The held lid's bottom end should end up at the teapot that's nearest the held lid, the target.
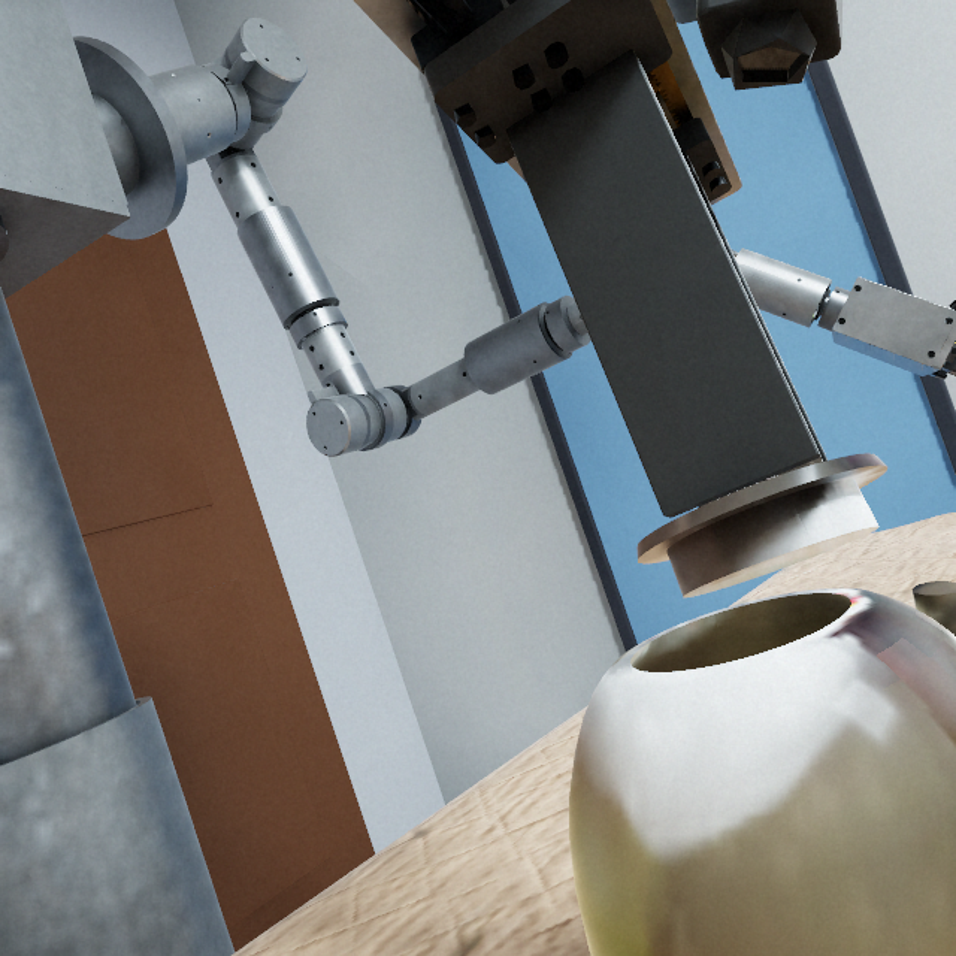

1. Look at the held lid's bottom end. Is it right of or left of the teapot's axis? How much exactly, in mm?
right, 10.6 mm

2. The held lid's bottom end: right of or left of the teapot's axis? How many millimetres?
right, 10.6 mm

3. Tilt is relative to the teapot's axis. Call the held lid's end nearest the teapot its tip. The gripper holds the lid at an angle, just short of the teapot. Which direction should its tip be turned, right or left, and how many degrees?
Left, 3 degrees

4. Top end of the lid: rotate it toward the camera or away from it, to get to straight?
Toward
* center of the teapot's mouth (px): (736, 630)
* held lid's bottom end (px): (778, 563)
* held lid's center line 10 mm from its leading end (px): (755, 511)
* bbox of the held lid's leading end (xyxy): [683, 526, 878, 597]
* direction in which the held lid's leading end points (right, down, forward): [0.31, 0.91, -0.27]
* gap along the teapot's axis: 9.0 mm
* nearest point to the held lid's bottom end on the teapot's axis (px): (719, 582)
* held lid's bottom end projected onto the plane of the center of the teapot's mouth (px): (795, 612)
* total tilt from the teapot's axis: 14°
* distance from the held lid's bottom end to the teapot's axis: 10.7 mm
